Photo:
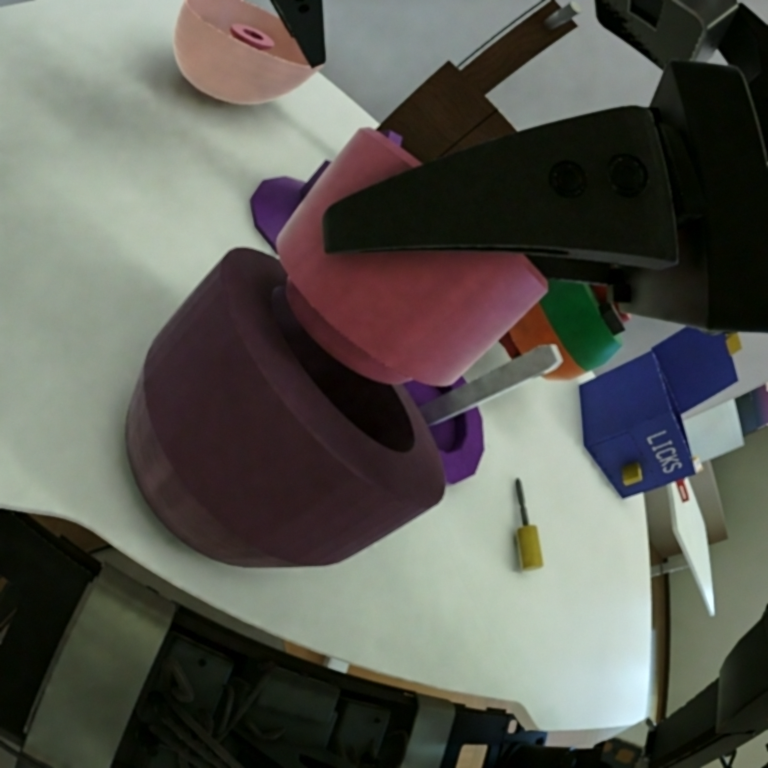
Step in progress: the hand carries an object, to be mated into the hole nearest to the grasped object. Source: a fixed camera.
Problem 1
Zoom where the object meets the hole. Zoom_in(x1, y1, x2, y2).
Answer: zoom_in(90, 190, 500, 600)
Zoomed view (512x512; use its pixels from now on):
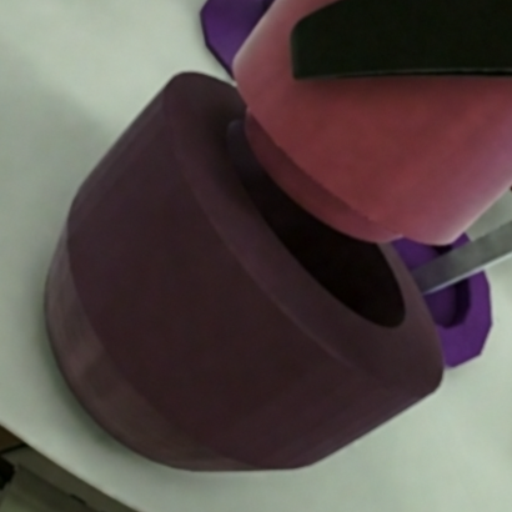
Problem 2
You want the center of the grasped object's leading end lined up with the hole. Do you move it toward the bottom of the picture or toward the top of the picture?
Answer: down
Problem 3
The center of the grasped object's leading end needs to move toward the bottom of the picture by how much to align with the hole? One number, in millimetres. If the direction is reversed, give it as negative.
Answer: +10
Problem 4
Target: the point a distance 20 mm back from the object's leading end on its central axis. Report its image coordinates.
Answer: [372, 116]
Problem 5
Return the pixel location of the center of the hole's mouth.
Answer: [323, 218]
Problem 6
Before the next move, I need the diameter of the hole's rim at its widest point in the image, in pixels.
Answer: 263 px
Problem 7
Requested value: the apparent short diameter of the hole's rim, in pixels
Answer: 77 px
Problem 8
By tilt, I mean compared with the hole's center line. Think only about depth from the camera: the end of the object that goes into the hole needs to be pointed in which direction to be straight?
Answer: Toward the camera
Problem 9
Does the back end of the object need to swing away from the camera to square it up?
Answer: Yes
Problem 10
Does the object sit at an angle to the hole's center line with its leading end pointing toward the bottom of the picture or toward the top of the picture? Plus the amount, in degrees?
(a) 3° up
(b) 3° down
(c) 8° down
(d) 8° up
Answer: c
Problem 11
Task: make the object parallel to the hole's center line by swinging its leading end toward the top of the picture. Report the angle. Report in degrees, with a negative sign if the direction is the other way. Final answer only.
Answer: +8
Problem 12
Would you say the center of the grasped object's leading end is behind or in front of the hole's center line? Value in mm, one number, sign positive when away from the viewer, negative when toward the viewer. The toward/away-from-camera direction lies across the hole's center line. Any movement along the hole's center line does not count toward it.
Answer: -6
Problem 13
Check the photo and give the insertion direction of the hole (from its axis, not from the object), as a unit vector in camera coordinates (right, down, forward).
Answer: [-0.76, 0.60, 0.24]
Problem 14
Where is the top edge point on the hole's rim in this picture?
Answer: [240, 119]
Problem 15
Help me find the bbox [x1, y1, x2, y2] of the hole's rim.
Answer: [226, 119, 405, 327]
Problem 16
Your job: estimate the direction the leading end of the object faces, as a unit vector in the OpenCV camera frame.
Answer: [-0.63, 0.65, 0.44]
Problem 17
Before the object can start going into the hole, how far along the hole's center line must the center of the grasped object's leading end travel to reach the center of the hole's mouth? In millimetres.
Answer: 11 mm
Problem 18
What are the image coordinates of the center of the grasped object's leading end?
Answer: [326, 169]
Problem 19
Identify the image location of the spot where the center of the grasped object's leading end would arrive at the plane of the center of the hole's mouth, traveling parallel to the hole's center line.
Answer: [297, 195]
